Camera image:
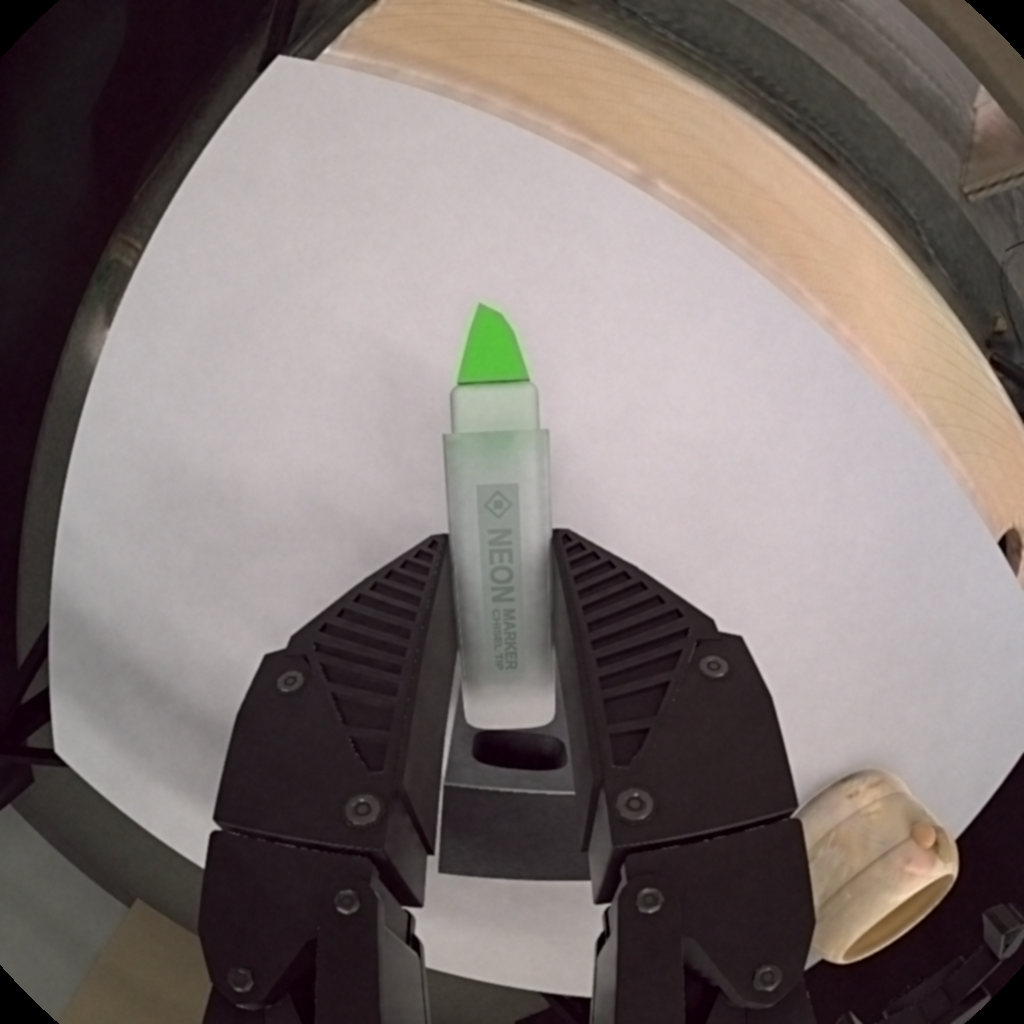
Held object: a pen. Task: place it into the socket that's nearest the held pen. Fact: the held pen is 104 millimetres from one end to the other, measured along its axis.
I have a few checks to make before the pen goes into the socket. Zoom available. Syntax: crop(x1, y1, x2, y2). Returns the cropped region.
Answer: crop(290, 410, 710, 830)
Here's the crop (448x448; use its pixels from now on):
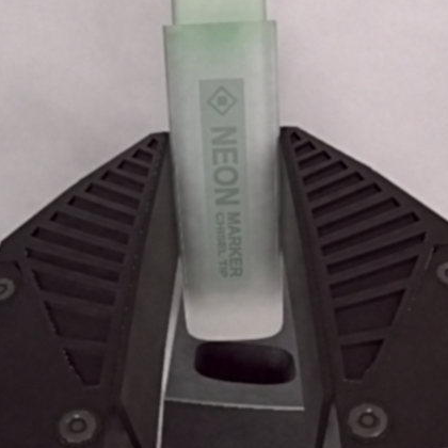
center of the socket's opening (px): [245, 362]
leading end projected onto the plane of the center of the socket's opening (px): [231, 347]

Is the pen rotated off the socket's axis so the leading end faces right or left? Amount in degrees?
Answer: 9.5 deg right

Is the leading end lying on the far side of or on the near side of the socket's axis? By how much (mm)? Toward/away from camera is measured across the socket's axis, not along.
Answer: 5 mm to the far side
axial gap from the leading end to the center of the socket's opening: 7 mm
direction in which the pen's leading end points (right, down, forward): [0.04, 0.98, 0.19]
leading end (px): [234, 327]
